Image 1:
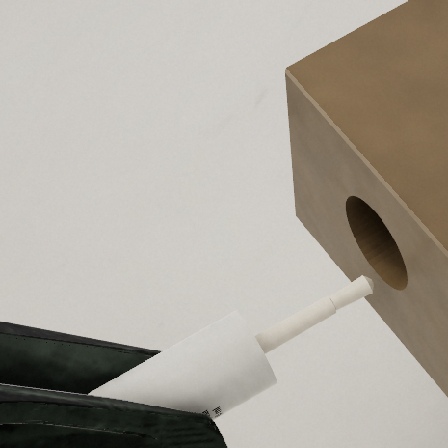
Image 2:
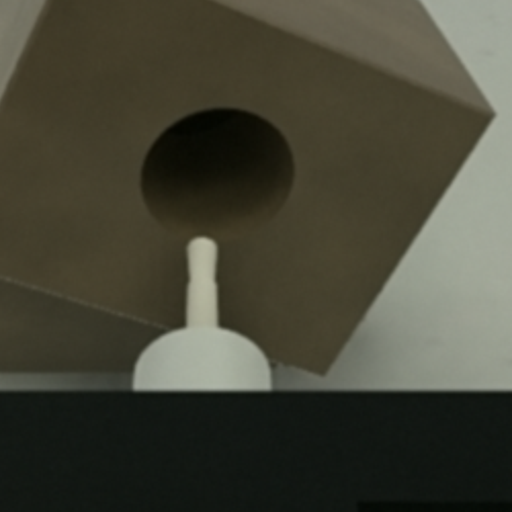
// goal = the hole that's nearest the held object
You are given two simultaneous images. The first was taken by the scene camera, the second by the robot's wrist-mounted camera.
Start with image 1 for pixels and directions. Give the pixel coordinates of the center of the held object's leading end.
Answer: (372, 281)

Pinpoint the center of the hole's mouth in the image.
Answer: (376, 243)

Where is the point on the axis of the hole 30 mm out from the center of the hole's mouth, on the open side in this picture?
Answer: (238, 323)

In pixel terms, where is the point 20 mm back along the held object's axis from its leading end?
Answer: (278, 334)

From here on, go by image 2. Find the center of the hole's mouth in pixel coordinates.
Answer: (218, 177)

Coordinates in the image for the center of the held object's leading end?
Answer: (202, 244)

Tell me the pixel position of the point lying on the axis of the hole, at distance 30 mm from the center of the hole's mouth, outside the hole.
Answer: (258, 318)

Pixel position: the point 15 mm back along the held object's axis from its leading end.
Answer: (202, 321)

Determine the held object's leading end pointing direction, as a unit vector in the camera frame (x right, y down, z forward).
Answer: [-0.03, -0.62, 0.78]

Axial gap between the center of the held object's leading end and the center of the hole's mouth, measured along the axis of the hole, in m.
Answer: 0.0022 m

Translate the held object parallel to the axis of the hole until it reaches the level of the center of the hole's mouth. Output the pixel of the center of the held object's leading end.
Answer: (199, 234)

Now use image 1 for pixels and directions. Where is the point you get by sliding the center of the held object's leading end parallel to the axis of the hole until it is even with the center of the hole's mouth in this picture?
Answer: (381, 275)

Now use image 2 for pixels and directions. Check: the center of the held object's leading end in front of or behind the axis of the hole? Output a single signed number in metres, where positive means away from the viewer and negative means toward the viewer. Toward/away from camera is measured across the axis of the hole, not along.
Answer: 0.0077

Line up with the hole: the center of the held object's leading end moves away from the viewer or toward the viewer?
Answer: Toward

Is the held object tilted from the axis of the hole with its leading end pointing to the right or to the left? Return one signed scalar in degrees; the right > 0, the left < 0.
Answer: 8

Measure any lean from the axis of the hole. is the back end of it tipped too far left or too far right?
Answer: left

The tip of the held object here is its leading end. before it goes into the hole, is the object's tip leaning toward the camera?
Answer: yes

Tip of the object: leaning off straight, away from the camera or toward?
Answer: Toward

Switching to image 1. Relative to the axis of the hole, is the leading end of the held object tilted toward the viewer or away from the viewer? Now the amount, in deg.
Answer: Toward, 9 degrees
